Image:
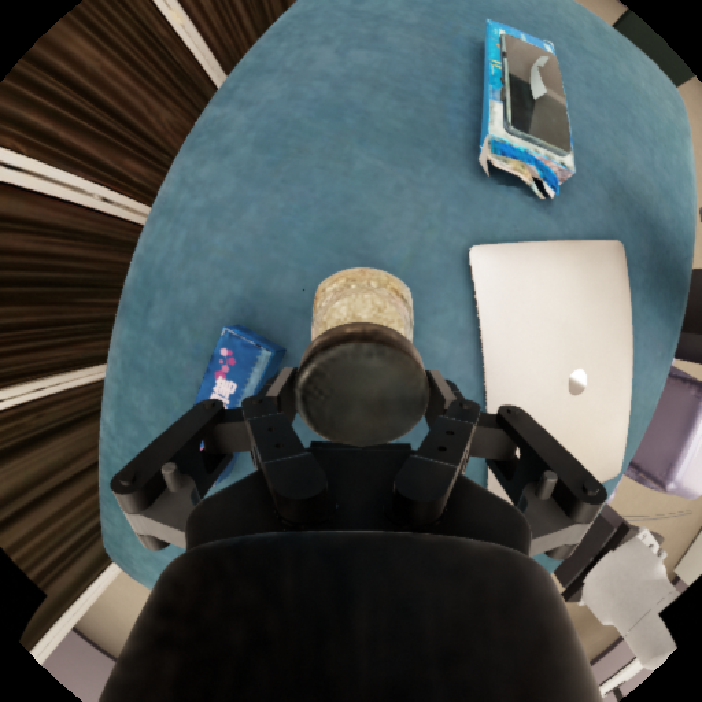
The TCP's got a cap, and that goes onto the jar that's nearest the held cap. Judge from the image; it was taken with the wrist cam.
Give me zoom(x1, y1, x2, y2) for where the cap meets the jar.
zoom(220, 220, 490, 490)
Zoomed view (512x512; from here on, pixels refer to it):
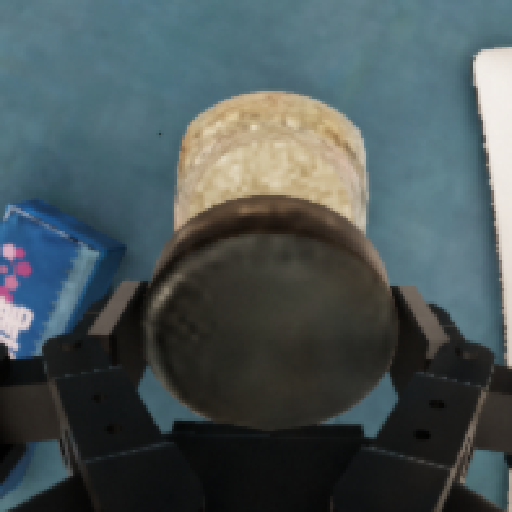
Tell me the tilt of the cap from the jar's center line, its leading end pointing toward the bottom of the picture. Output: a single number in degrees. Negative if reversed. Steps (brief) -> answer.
Leading end at (269, 302)
10 mm back along its center line: (268, 324)
If it were straight, that would be at (269, 311)
The difference has a component of 14.4 px toward the bottom of the picture
At about 3.73 px/mm, that's 14.4 / 3.73 = 3.9 mm
Its rear end leans asin(3.9 / 10) = 23° that way, so its leading end points toward the top of the picture
Final answer: -23
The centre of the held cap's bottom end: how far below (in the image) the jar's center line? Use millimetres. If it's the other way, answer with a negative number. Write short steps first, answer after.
Leading end at (269, 302), jar at (270, 224)
Gap along the axis ≈ 32.1 mm
Pushed straight on, it lands at (270, 280)
Its miss has a component of 56.3 px toward the bottom of the picture
Scale that way ≈ 3.03 px/mm
Offset = 56.3 / 3.03 = 18.6 mm
Final answer: 18.6
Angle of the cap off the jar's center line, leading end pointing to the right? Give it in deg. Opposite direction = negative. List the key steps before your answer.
Leading end at (269, 302)
10 mm back along its center line: (268, 324)
If it were straight, that would be at (269, 311)
The difference has a component of 0.1 px to the left
At about 3.86 px/mm, that's 0.1 / 3.86 = 0.0 mm
Its rear end leans asin(0.0 / 10) = 0° that way
Final answer: 0
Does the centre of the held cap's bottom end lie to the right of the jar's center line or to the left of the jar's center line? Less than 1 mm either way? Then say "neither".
neither
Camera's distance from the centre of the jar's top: 18.8 cm
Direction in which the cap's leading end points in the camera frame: [0.04, -0.50, 0.86]
